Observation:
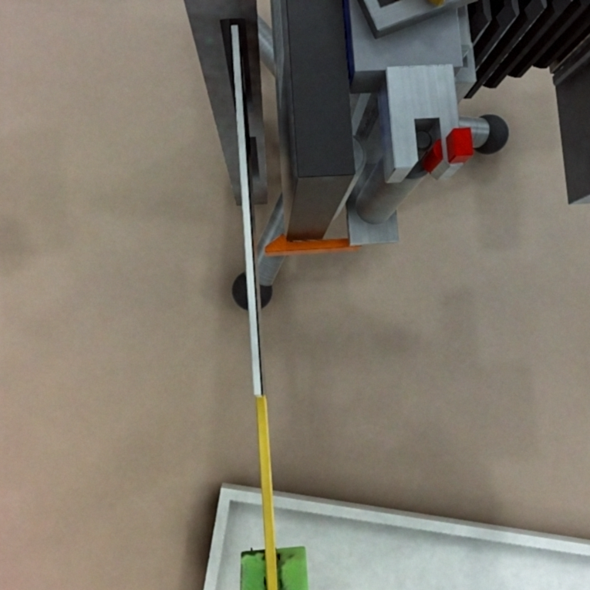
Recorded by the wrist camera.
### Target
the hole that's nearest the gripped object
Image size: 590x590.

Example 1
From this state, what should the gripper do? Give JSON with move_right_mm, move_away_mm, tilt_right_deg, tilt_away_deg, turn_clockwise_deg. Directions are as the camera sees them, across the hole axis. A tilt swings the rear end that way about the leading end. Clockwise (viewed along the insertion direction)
{"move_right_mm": -0.4, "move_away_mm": 1.5, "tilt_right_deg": 0, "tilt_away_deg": 6, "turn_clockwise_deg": 0}
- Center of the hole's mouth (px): x=239, y=73
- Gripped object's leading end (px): x=241, y=83
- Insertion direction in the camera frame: [-0.07, -0.99, 0.10]
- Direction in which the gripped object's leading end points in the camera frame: [-0.08, -0.98, 0.20]
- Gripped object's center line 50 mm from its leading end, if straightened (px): x=252, y=258
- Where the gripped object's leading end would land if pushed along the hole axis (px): x=240, y=70
